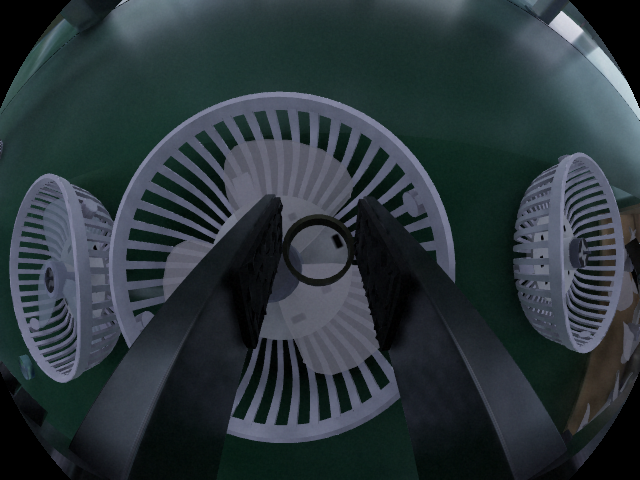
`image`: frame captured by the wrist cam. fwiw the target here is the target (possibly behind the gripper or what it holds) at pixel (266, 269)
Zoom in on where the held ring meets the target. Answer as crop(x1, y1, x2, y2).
crop(100, 70, 410, 380)
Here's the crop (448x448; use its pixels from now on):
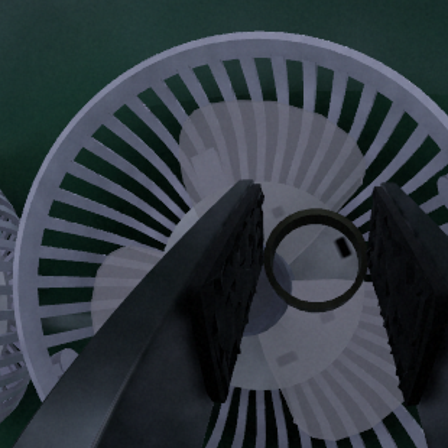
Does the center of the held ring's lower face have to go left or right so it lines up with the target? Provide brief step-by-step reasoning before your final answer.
Leading end at [315, 263], target at [240, 288]
Gap along the axis ≈ 3.9 mm
Pushed straight on, it lands at [315, 264]
Its miss has a component of 75.0 px right
Scale that way ≈ 3.29 px/mm
Offset = 75.0 / 3.29 = 22.8 mm
Final answer: Left
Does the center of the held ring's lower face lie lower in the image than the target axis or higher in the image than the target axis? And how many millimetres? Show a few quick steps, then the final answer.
Leading end at [315, 263], target at [240, 288]
Gap along the axis ≈ 3.9 mm
Pushed straight on, it lands at [315, 264]
Its miss has a component of 24.6 px up in the image
Scale that way ≈ 3.31 px/mm
Offset = 24.6 / 3.31 = 7.4 mm
Final answer: 7.4 mm higher
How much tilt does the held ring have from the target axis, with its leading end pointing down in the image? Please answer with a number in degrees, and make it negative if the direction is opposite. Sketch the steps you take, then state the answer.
Leading end at [315, 263]
10 mm back along its center line: [316, 253]
If it were straight, that would be at [316, 262]
The difference has a component of 8.8 px up in the image
At about 3.82 px/mm, that's 8.8 / 3.82 = 2.3 mm
Its rear end leans asin(2.3 / 10) = 13° that way, so its leading end points down in the image
Final answer: 13
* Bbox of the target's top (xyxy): [196, 240, 287, 335]
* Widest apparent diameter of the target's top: 95 px
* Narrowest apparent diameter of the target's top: 91 px
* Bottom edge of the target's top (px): [241, 335]
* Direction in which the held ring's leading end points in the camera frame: [-0.02, 0.31, 0.95]
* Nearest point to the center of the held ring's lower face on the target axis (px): [238, 288]
